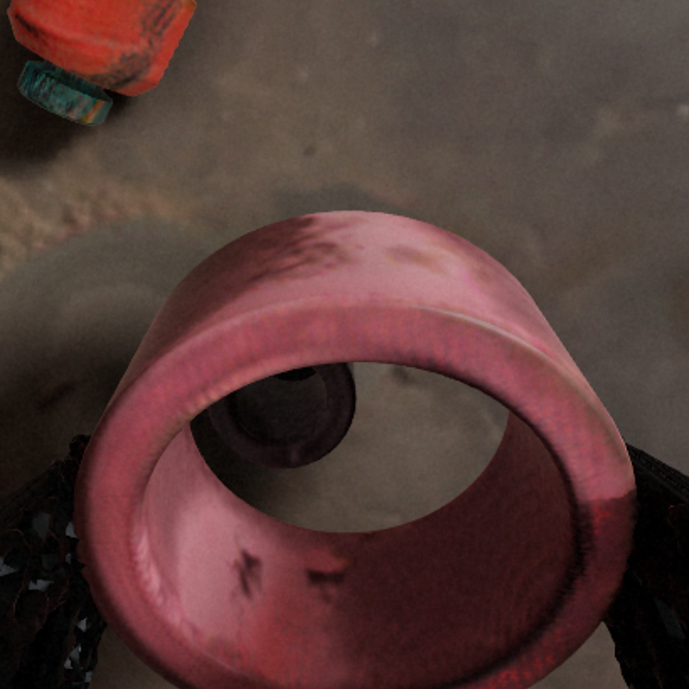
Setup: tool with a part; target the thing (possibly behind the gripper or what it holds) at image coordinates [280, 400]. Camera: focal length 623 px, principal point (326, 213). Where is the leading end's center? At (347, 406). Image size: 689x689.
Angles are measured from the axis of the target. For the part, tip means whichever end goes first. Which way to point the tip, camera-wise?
Away from the camera.
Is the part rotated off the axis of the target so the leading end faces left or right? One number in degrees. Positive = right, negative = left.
-1
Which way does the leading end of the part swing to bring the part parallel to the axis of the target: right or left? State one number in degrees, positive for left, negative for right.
-1
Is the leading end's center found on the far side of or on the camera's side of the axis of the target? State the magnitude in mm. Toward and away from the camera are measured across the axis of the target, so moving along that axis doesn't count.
4 mm to the camera's side
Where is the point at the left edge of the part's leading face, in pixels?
(137, 392)
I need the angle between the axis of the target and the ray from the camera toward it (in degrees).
25
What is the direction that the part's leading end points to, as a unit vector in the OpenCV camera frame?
[0.00, -0.33, 0.94]
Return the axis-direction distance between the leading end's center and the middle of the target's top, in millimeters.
9
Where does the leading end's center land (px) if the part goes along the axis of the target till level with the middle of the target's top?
(346, 382)
